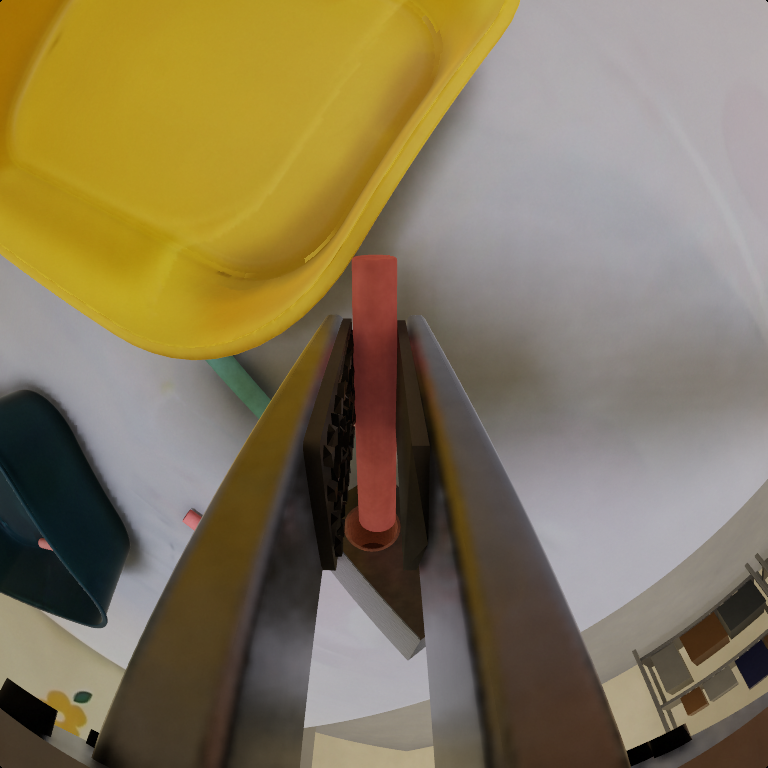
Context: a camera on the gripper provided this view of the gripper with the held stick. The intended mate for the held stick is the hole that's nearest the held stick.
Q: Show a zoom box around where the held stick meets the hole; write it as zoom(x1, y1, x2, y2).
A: zoom(290, 410, 450, 570)
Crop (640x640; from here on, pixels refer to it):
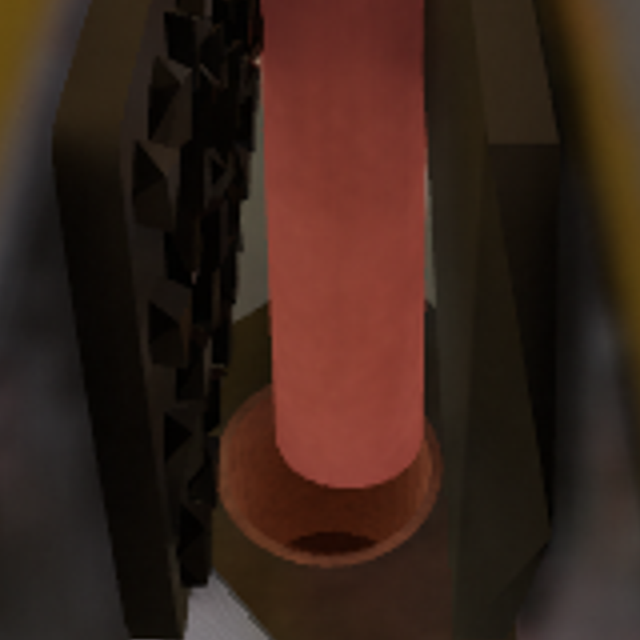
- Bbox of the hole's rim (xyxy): [227, 379, 430, 555]
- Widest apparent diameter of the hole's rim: 204 px
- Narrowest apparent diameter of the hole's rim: 175 px
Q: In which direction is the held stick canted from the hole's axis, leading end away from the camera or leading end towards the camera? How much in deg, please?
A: 14 degrees towards
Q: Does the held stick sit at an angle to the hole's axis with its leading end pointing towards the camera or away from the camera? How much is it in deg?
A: 14 degrees towards
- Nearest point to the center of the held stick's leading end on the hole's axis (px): [328, 446]
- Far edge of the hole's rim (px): [328, 379]
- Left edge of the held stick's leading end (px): [275, 438]
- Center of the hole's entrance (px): [328, 464]
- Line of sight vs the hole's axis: 28 degrees
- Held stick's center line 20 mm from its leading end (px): [346, 229]
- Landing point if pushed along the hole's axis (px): [349, 455]
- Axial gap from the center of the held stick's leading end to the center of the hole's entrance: 3 mm
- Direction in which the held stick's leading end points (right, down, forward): [0.00, 0.90, 0.44]
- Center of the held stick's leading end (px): [349, 437]
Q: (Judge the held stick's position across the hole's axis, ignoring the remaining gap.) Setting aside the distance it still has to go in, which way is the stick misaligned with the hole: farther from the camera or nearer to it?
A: Farther
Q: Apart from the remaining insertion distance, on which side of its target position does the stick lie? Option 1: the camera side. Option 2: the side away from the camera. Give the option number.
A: 2
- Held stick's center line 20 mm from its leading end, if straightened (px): [349, 286]
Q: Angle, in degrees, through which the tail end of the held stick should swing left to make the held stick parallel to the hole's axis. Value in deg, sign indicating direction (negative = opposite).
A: 0
